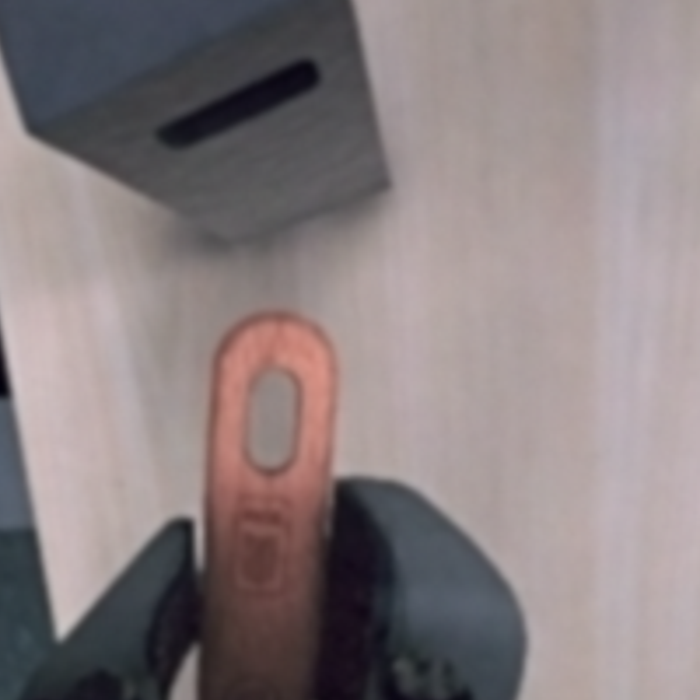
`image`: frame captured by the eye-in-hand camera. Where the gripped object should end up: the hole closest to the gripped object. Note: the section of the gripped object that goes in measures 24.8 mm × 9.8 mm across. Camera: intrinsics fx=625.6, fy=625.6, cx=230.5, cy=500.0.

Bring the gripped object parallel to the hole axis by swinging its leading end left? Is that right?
yes

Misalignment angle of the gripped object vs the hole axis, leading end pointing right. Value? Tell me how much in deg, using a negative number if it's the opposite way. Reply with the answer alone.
20

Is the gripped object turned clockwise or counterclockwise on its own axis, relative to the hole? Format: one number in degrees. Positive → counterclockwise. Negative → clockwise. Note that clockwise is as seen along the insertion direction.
-14

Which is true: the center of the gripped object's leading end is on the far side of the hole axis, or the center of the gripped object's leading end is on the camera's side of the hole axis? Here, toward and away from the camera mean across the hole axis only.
far side

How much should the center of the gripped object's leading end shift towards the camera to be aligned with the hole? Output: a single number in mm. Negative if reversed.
15.0

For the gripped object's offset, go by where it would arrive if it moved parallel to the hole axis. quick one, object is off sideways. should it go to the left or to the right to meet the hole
to the right

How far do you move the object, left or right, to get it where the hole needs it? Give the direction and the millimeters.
2.4 mm right

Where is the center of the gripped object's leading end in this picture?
(279, 313)

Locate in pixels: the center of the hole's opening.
(237, 108)

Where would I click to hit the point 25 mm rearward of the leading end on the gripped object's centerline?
(270, 442)

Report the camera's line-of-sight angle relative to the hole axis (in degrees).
68 degrees

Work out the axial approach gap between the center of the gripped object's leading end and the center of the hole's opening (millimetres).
31.1 mm

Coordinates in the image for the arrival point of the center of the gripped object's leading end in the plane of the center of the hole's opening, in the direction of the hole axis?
(233, 147)
